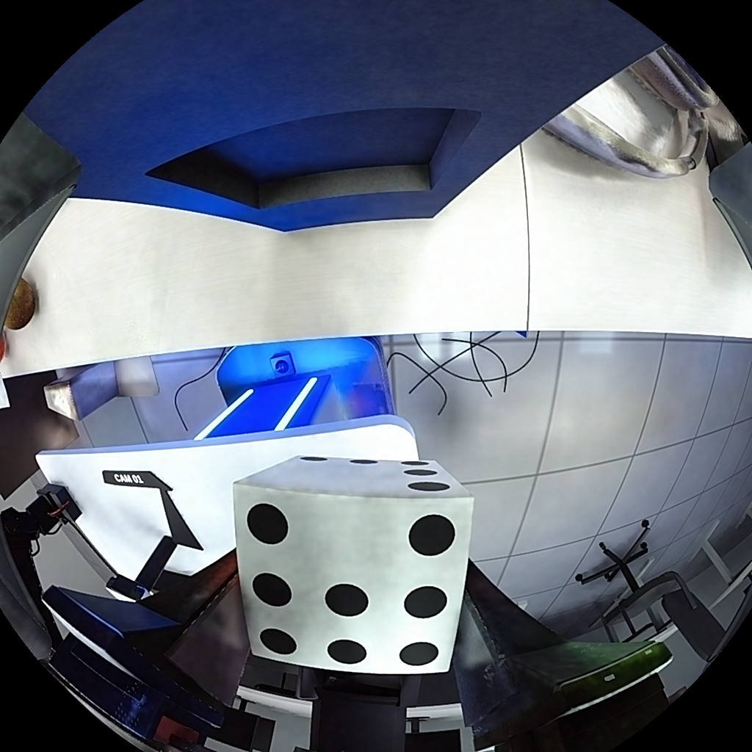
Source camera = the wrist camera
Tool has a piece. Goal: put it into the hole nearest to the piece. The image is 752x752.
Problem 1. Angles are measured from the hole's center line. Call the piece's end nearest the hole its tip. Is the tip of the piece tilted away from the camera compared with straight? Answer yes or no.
yes
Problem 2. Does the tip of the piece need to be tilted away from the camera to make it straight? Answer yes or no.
no
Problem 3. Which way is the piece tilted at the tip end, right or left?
Right
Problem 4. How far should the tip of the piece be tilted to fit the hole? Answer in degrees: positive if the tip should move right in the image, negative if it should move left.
-9°
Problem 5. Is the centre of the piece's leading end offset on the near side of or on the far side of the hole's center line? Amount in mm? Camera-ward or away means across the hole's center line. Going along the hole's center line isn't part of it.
near side, 4 mm
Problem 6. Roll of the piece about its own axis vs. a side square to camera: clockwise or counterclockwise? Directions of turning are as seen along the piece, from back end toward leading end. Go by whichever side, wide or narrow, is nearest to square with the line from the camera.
counterclockwise
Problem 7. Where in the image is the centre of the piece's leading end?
[359, 470]
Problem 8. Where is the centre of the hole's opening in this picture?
[325, 171]
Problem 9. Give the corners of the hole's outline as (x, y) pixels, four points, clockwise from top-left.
[140, 174], [485, 111], [431, 190], [258, 209]
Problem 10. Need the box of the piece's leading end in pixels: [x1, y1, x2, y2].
[230, 453, 476, 494]
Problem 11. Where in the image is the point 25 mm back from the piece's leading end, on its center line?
[357, 542]
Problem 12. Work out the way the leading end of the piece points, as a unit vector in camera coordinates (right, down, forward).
[0.03, -0.99, 0.13]
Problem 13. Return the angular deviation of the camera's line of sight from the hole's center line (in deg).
72°
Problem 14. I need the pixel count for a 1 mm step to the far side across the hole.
1.1
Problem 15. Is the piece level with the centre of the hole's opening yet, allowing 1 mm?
no
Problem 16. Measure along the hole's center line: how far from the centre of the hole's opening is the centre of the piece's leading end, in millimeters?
87 mm
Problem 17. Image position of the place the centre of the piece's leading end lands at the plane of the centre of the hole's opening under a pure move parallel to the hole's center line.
[328, 165]
